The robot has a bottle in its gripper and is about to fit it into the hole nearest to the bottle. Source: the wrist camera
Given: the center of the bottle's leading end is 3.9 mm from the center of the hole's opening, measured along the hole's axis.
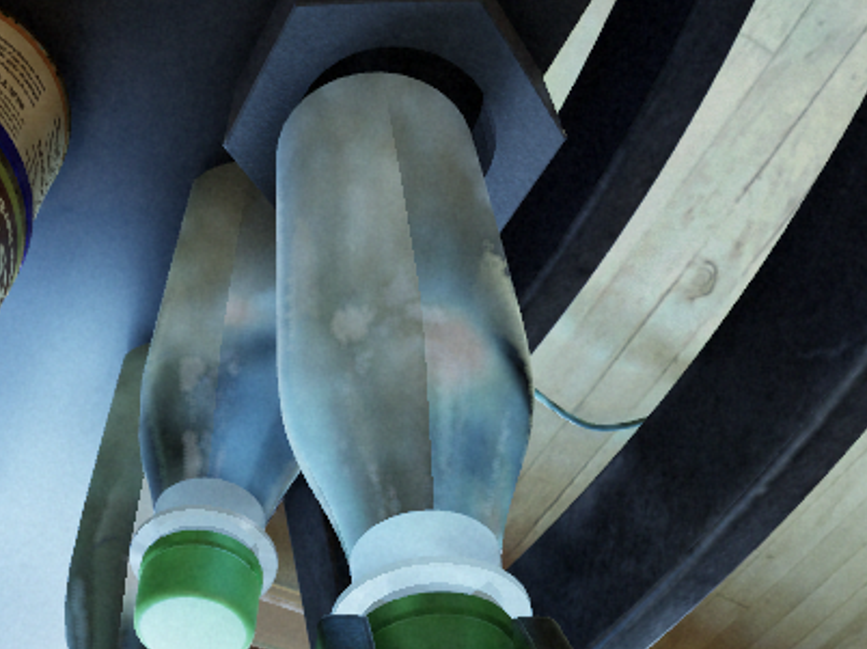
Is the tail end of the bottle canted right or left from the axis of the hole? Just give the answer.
right

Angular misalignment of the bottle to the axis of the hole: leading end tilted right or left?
left

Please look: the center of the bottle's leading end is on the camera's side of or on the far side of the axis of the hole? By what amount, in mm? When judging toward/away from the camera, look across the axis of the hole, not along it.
4 mm to the far side

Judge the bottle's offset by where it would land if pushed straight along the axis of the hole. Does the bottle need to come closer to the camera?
Yes.

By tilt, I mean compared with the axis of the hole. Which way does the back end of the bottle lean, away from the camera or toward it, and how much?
Away from the camera, 4 degrees.

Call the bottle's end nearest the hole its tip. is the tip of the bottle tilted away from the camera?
no

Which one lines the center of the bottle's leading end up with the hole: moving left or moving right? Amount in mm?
5 mm right
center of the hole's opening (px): (395, 138)
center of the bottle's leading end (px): (375, 158)
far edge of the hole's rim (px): (399, 224)
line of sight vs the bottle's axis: 30°
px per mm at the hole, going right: 4.0
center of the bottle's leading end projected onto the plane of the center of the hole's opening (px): (375, 152)
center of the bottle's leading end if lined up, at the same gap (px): (395, 145)
